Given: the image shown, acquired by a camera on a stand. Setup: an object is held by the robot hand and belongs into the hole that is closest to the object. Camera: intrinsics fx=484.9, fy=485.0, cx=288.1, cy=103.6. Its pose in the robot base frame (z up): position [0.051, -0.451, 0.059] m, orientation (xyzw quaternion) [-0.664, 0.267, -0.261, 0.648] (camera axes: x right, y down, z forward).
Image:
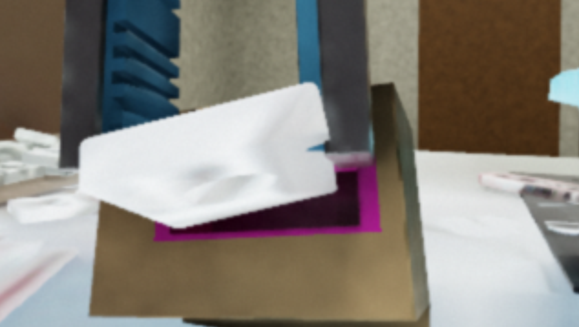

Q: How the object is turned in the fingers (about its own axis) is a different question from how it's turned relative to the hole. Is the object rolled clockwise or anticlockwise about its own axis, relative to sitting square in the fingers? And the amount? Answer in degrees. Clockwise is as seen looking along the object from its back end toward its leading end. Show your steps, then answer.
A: Across its leading end, its midline runs from (175, 210) to (333, 172)
Square in the fingers, that would run from (175, 194) to (335, 188)
So it's rolled about 11° anticlockwise
Final answer: 11 degrees anticlockwise
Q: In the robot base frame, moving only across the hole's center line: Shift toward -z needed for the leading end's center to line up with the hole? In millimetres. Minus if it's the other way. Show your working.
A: Move toward the bottom of the picture ≈ 0.4 mm, along [-0.36, 0.05, -0.93]
Move away from the viewer ≈ 0.0 mm, along [-0.37, 0.91, 0.19]
z: 0.4 × -0.93 + 0.0 × 0.19 = -0.4 mm
Final answer: 0.4
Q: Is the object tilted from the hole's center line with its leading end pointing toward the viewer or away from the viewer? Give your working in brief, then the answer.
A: Leading end at (253, 191)
20 mm back along its center line: (218, 156)
If it were straight, that would be at (198, 174)
The difference has a component of 11.5 px toward the viewer
At about 6.02 px/mm, that's 11.5 / 6.02 = 1.9 mm
Its back end leans asin(1.9 / 20) = 5° that way, so its leading end points away from the viewer
Final answer: Away
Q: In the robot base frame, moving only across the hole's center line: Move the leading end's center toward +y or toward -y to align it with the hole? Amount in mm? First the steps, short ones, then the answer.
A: Move toward the bottom of the picture ≈ 0.4 mm, along [-0.36, 0.05, -0.93]
Move away from the viewer ≈ 0.0 mm, along [-0.37, 0.91, 0.19]
y: 0.4 × 0.05 + 0.0 × 0.91 = 0.0 mm
Final answer: 0.0 mm
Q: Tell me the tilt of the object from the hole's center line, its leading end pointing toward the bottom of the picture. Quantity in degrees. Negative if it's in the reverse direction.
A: 9
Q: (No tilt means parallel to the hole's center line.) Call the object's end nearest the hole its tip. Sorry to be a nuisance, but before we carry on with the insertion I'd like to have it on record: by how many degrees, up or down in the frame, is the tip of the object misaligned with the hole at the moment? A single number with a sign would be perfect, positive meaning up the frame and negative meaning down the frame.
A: -9°
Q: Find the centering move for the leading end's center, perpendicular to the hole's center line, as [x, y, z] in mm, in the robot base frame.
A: [-0.1, 0.0, -0.4]
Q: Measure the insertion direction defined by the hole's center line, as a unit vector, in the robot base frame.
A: [0.85, 0.42, -0.31]
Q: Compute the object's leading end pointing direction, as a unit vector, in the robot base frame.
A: [0.75, 0.51, -0.43]
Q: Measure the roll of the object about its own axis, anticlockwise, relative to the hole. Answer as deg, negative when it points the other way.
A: 11
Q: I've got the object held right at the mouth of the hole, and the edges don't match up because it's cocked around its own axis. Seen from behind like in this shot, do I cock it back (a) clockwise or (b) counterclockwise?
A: a
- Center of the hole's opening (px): (258, 195)
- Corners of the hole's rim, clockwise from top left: (172, 169), (355, 152), (360, 226), (169, 235)
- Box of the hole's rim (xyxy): [169, 152, 360, 235]
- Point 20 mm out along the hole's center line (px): (207, 179)
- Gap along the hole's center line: 3.0 mm
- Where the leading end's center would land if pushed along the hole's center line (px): (259, 193)
